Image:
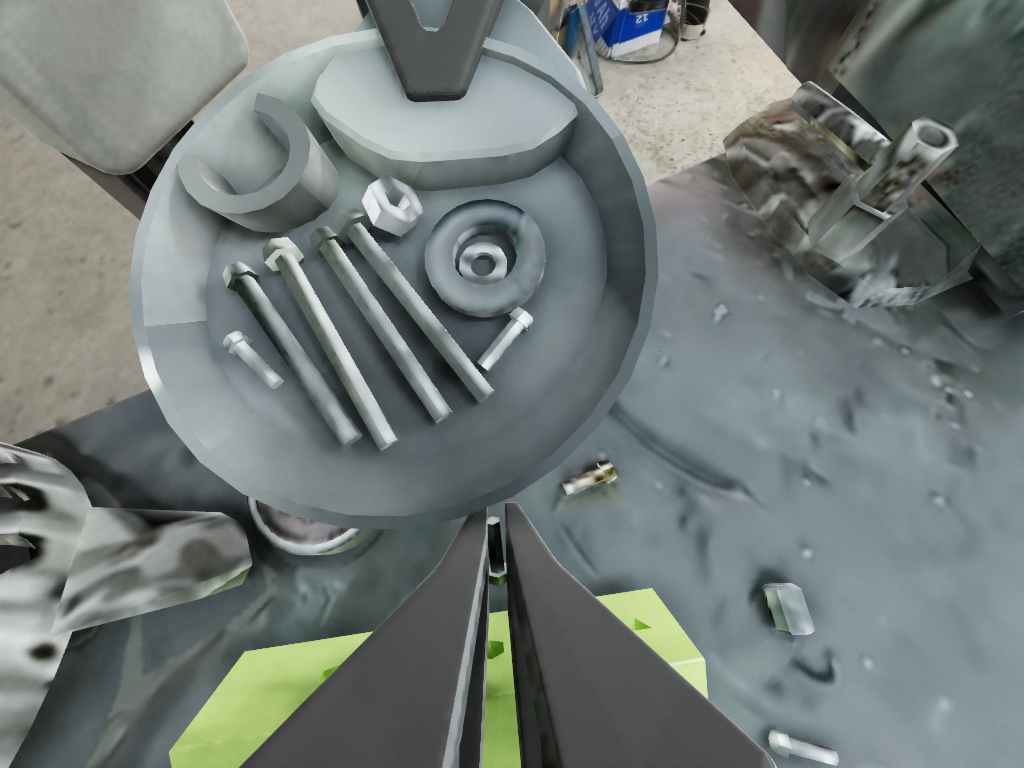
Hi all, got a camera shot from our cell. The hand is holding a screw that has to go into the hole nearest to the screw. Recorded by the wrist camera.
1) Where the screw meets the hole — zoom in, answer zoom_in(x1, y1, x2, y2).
zoom_in(430, 470, 670, 710)
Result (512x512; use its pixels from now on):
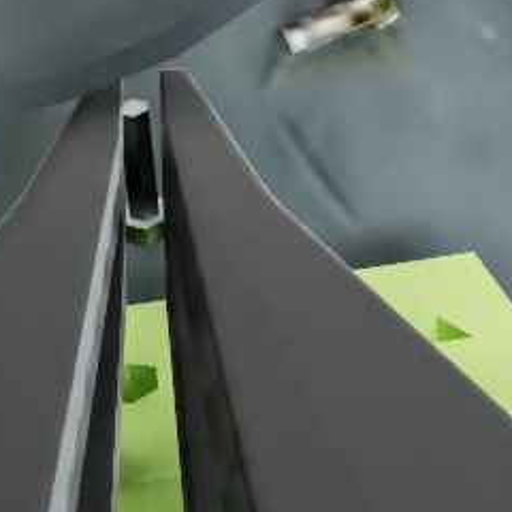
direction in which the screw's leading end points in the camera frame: [0.09, 0.97, 0.23]
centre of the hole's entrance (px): [130, 383]

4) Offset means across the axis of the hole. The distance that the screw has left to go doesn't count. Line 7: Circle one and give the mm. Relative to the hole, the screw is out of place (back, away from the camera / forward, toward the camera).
Forward, toward the camera, 1.3 mm

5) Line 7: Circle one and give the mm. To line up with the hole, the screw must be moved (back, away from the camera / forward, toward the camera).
Back, away from the camera, 1.3 mm
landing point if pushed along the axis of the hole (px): [164, 384]

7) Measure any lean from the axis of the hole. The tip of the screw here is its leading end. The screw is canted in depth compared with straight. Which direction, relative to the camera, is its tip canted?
Away from the camera

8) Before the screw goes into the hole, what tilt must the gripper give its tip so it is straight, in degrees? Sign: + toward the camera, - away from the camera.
+8°
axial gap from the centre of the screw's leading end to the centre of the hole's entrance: 19.3 mm
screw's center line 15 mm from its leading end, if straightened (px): [132, 111]
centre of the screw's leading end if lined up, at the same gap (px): [112, 232]
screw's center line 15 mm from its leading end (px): [134, 119]
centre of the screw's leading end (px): [146, 232]
